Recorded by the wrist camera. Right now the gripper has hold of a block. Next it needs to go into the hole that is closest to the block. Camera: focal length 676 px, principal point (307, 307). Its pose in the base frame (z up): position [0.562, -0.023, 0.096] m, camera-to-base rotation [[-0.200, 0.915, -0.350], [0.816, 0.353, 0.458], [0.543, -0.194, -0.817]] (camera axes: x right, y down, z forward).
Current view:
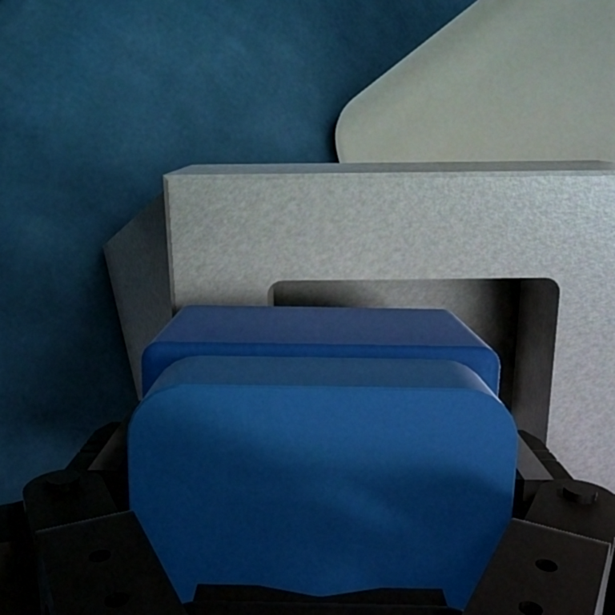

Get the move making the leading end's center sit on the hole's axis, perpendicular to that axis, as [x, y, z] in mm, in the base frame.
[-8.4, 16.9, 14.5]
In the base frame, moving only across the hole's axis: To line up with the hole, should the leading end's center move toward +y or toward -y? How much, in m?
+y, 0.0169 m
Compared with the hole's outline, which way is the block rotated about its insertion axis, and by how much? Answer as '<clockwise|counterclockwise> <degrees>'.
clockwise 2
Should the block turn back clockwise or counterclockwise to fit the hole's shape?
counterclockwise
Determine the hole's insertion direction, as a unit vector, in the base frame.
[-0.58, 0.35, -0.74]
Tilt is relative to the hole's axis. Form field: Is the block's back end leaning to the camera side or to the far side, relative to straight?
The back end leans 4° to the camera side.
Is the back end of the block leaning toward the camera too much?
Yes
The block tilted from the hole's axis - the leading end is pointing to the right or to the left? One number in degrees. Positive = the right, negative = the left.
-1
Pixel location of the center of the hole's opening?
(409, 415)
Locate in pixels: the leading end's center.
(314, 439)
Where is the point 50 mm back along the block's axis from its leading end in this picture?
(319, 553)
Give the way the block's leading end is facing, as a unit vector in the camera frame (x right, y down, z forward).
[-0.01, -0.19, 0.98]
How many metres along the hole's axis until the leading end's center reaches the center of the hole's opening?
0.0035 m
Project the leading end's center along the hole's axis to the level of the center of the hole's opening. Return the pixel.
(314, 432)
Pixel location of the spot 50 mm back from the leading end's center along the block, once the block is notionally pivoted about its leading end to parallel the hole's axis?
(318, 571)
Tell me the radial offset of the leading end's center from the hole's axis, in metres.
0.0238 m
